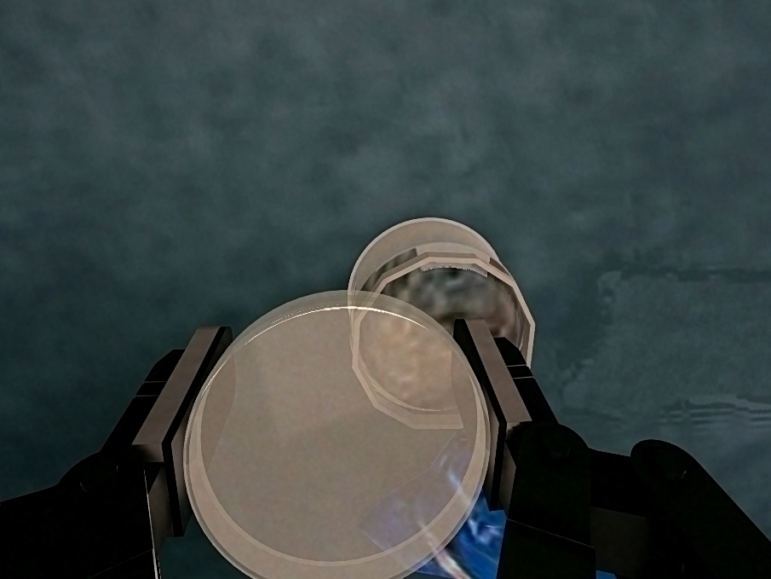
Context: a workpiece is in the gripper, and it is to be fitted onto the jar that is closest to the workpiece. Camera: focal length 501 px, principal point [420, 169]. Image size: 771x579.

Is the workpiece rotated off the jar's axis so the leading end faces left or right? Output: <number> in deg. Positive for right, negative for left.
-1
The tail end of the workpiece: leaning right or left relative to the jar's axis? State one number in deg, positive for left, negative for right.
-1
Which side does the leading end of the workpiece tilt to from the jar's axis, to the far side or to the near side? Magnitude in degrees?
6 degrees to the far side
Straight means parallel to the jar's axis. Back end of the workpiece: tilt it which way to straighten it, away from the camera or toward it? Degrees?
Away from the camera, 6°
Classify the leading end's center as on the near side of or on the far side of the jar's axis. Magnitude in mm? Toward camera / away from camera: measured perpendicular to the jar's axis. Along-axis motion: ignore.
4.2 mm to the near side
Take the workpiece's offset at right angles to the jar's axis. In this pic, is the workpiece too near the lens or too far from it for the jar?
Too near
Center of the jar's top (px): [445, 345]
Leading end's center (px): [343, 429]
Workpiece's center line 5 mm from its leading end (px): [342, 444]
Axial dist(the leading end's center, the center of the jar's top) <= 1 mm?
No
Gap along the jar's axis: 33.1 mm
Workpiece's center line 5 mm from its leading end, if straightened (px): [342, 446]
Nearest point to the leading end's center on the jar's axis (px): [471, 422]
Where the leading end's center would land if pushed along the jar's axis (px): [347, 349]
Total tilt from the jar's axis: 6 degrees
